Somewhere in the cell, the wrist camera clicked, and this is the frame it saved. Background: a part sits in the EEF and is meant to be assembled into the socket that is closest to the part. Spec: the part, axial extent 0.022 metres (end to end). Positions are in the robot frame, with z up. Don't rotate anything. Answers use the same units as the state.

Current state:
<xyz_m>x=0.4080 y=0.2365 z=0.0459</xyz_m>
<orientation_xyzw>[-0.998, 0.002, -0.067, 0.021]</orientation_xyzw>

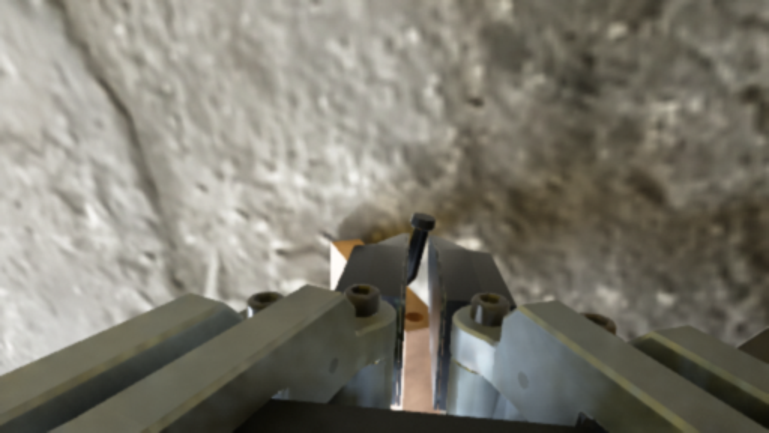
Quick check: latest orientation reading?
[-0.998, 0.002, -0.067, 0.021]
